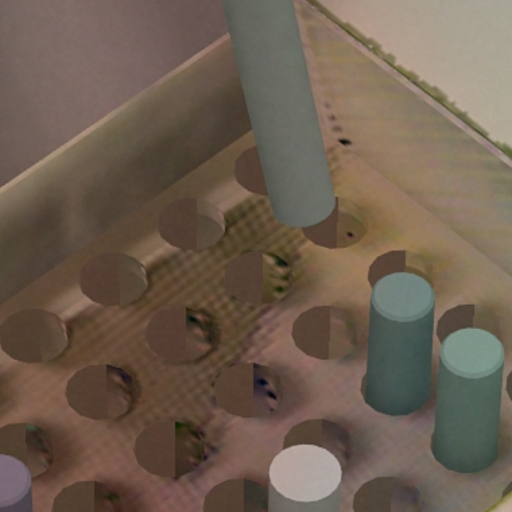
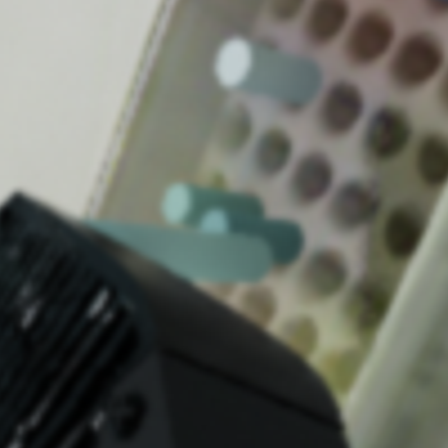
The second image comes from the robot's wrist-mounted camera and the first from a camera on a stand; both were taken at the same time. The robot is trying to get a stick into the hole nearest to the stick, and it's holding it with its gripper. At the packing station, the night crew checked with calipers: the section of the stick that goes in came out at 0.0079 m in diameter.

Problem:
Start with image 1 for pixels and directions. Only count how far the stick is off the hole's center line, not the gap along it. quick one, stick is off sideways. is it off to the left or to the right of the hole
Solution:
to the left
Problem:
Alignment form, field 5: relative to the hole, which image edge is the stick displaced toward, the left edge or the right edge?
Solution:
Left edge
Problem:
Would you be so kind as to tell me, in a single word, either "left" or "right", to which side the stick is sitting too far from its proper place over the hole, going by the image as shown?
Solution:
left
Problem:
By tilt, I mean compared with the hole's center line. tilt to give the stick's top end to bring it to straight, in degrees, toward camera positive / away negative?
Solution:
+8°
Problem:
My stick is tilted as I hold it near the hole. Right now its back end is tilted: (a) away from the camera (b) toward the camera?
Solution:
a
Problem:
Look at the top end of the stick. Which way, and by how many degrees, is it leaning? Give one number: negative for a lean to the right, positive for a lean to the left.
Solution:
+11°
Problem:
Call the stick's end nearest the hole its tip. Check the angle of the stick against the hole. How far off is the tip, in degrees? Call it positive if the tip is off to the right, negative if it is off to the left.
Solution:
+11°
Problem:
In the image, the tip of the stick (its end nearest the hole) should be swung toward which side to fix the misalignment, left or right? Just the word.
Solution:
left
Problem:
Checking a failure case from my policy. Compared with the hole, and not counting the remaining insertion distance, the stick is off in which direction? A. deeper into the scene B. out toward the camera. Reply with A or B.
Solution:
A
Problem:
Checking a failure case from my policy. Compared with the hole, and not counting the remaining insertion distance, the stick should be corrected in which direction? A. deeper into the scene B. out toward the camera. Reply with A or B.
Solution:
B
